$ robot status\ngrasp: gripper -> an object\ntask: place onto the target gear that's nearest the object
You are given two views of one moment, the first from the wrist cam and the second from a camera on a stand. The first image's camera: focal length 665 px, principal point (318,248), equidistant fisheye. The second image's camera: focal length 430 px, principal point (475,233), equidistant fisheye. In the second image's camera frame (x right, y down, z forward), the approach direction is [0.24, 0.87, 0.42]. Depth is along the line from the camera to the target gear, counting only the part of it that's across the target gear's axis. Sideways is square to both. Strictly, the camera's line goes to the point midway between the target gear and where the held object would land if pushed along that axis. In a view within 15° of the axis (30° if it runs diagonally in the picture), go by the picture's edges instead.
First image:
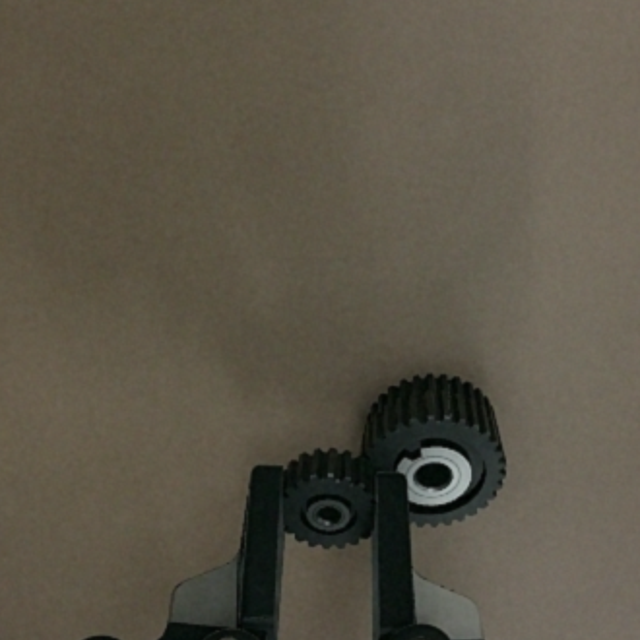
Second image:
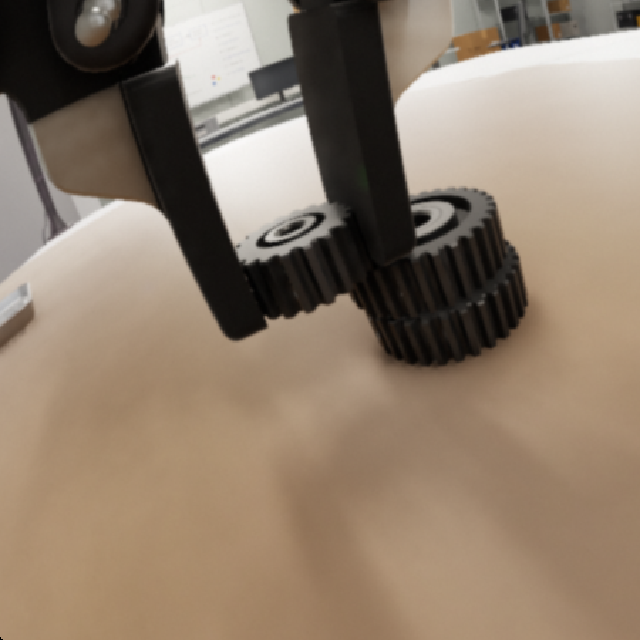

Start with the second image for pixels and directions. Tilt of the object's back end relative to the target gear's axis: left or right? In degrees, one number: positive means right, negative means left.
1
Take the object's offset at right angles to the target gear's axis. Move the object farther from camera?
Yes
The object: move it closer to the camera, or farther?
Farther
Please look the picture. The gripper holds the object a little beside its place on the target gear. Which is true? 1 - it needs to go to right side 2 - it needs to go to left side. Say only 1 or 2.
1
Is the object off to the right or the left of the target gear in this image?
The left
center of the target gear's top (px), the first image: (433,477)
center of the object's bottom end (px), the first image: (330,485)
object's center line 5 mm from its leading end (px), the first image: (329,500)
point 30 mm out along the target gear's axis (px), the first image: (440,580)
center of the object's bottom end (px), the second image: (312,280)
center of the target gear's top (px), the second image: (411,220)
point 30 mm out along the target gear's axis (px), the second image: (362,66)
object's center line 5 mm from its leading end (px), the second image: (300,254)
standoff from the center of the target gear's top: 0.4 mm
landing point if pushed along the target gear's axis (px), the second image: (312,282)
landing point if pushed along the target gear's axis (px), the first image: (330,484)
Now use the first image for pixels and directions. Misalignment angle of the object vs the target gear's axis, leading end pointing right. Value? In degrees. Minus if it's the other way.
-2
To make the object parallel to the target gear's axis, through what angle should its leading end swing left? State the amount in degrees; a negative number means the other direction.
-2
